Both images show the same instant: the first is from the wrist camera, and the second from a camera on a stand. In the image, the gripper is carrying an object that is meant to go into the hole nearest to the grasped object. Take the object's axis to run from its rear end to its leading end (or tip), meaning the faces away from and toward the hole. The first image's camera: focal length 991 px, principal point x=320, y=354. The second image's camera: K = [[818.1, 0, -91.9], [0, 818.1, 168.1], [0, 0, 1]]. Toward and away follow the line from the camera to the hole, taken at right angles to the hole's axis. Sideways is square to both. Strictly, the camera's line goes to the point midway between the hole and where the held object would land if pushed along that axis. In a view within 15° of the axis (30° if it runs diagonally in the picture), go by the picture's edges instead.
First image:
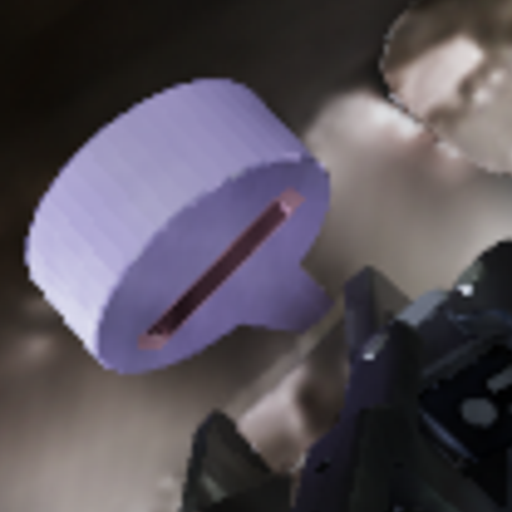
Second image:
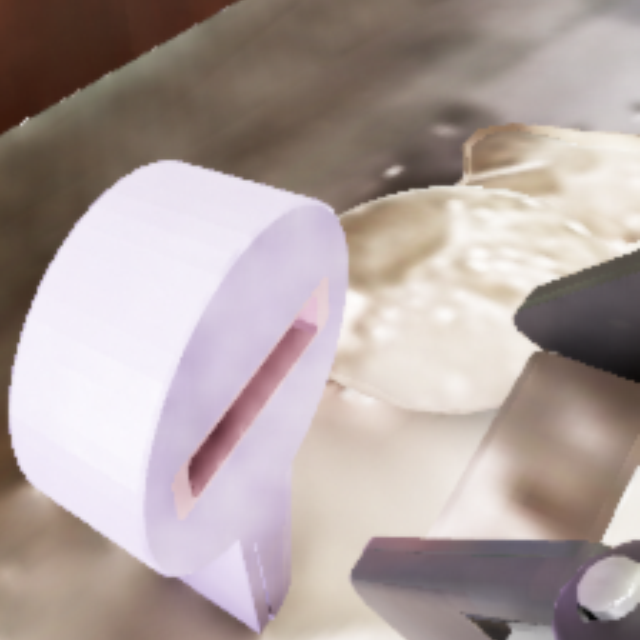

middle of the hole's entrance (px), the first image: x=219, y=272
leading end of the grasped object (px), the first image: x=303, y=363
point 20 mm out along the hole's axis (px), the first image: x=279, y=339
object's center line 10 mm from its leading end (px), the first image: x=334, y=401
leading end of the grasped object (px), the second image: x=471, y=468
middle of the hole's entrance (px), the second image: x=258, y=391
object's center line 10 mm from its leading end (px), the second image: x=564, y=513
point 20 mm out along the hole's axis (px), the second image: x=396, y=456
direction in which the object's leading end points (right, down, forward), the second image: [-0.63, -0.29, 0.72]
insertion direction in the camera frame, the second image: [-0.66, -0.25, 0.71]
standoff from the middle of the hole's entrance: 29 mm
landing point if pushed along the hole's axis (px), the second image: x=260, y=373
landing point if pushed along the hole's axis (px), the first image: x=216, y=265
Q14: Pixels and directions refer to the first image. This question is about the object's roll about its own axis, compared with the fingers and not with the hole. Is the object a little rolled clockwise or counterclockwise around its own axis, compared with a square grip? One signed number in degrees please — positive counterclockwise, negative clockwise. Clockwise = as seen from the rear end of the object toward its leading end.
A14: +1
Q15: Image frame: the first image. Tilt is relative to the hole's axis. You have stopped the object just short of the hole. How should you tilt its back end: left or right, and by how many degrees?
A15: Right, 2°
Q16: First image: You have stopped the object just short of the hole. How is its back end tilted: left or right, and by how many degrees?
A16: Left, 2°
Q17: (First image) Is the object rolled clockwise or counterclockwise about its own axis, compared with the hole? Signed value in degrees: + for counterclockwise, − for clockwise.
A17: +9
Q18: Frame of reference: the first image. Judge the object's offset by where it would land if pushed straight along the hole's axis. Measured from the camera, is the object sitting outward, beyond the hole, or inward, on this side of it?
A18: Inward
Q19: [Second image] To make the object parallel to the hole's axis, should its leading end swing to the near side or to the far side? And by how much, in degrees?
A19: 1° to the near side
